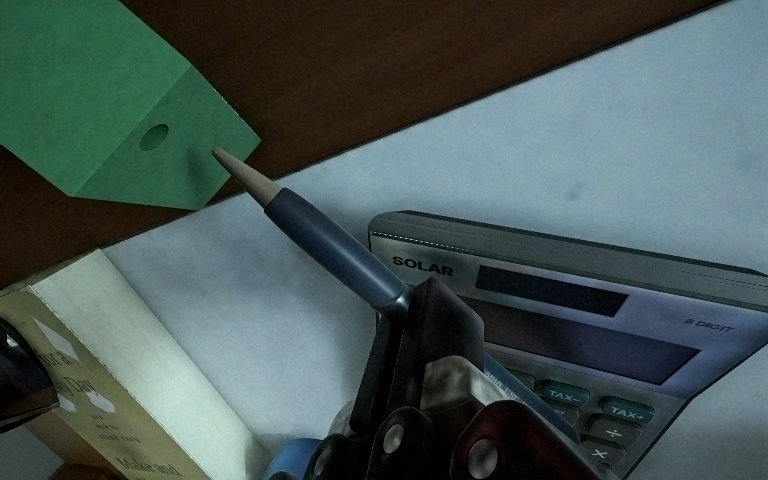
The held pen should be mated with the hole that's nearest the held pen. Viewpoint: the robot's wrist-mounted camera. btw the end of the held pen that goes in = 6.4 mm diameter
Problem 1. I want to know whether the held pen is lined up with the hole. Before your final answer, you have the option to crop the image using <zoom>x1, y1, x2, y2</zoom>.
<zoom>80, 30, 340, 290</zoom>
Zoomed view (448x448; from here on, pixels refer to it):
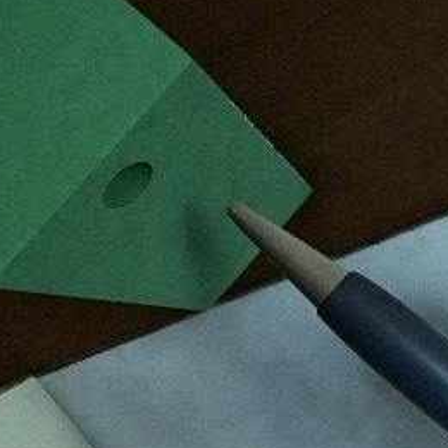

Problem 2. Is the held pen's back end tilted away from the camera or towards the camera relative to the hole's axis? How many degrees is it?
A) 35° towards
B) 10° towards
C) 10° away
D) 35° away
C

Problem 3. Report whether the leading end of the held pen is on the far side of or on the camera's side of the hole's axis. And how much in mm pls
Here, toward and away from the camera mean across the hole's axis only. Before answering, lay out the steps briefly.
Leading end at (228, 204), hole at (128, 185)
Gap along the axis ≈ 8.7 mm
Pushed straight in, it lands at (172, 158)
Its miss has a component of 12.5 px away from the camera
Scale that way ≈ 4.2 px/mm
Offset = 12.5 / 4.2 = 3.0 mm
=> Far side, 3.0 mm
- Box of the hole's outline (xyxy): [102, 161, 152, 208]
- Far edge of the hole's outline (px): (140, 194)
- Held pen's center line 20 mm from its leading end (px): (352, 308)
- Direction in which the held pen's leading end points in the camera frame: [-0.71, -0.64, -0.29]
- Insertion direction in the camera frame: [-0.76, -0.65, -0.11]
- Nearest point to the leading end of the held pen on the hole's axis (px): (187, 234)
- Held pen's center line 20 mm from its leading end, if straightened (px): (351, 307)
